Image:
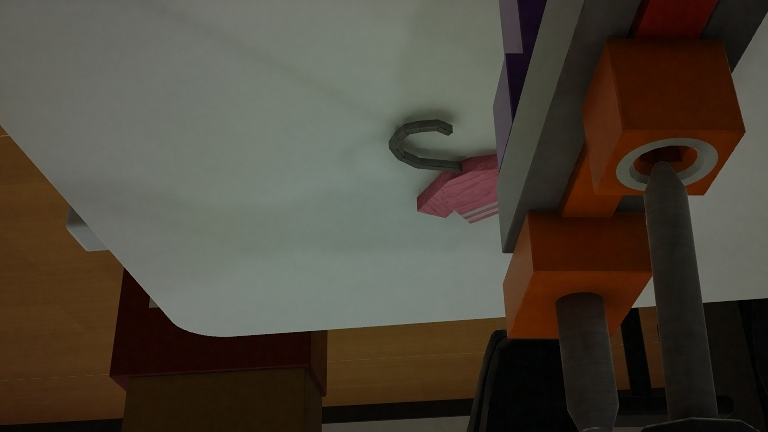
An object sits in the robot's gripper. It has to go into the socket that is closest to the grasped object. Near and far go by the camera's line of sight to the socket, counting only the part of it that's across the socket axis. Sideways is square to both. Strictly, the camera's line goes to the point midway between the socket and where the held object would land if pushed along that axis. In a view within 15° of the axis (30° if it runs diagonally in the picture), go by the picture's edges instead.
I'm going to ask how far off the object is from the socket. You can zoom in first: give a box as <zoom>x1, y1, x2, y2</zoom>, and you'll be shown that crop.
<zoom>468, 80, 768, 380</zoom>
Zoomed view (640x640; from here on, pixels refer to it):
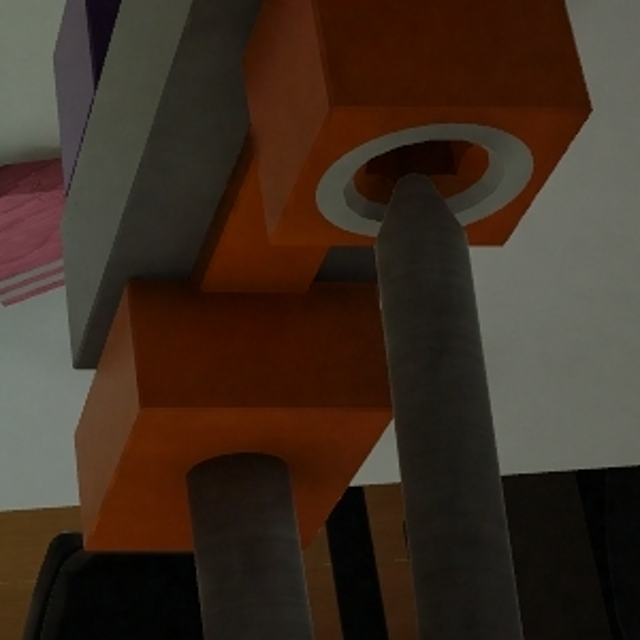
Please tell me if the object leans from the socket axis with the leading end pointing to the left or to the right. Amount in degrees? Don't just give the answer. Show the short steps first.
Leading end at [412, 179]
30 mm back along its center line: [465, 595]
If it were straight, that would be at [494, 594]
The difference has a component of 28.6 px to the left
At about 17.19 px/mm, that's 28.6 / 17.19 = 1.7 mm
Its tail end leans asin(1.7 / 30) = 3° that way, so its leading end points to the right
So: right, 3°
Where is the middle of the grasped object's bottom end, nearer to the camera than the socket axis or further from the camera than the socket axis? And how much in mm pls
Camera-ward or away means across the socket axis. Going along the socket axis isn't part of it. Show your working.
Leading end at [412, 179], socket at [423, 183]
Gap along the axis ≈ 2.7 mm
Pushed straight in, it lands at [406, 145]
Its miss has a component of 40.1 px nearer to the camera
Scale that way ≈ 7.44 px/mm
Offset = 40.1 / 7.44 = 5.4 mm
So: nearer, 5.4 mm
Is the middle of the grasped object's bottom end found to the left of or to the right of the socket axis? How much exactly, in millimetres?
left, 0.6 mm
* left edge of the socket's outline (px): [350, 197]
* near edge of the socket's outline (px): [416, 145]
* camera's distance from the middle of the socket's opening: 14.7 cm
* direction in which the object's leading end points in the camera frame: [0.04, -0.87, 0.49]
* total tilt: 3°
